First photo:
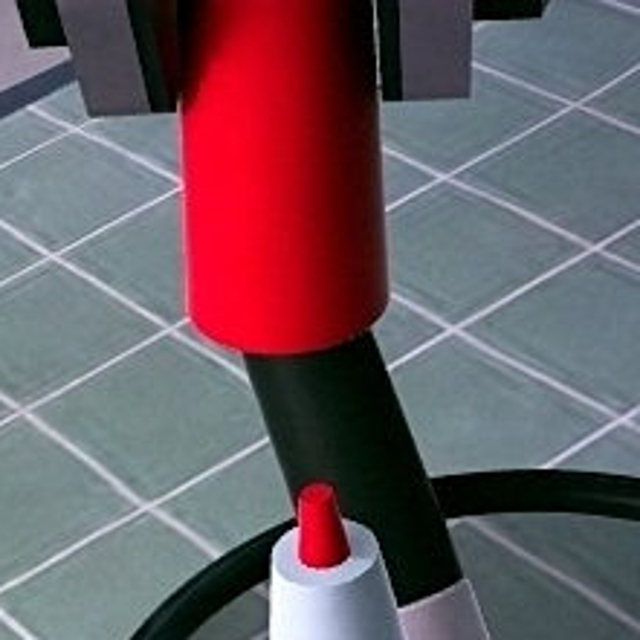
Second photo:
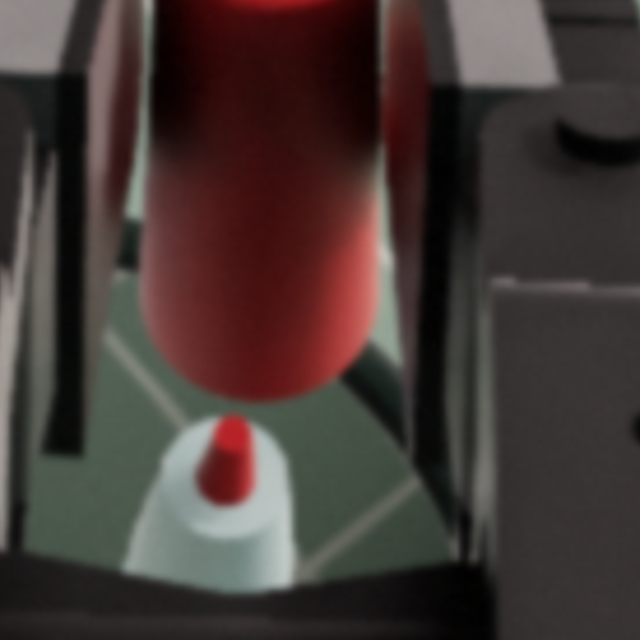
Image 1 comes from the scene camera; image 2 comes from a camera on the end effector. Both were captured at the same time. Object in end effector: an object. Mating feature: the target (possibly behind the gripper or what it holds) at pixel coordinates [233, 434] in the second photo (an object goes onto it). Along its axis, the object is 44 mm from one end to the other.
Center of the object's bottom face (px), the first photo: [287, 300]
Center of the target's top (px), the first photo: [315, 493]
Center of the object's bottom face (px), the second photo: [259, 289]
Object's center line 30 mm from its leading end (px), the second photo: [265, 51]
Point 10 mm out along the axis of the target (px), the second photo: [245, 368]
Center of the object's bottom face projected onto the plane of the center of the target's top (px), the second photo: [234, 433]
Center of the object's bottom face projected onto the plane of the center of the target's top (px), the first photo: [315, 494]

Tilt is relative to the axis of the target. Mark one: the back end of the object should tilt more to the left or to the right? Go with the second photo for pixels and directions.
right

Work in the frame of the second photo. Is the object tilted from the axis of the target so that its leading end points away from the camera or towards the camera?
Away

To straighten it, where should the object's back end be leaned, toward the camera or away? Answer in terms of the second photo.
It should be leaned away from the camera.
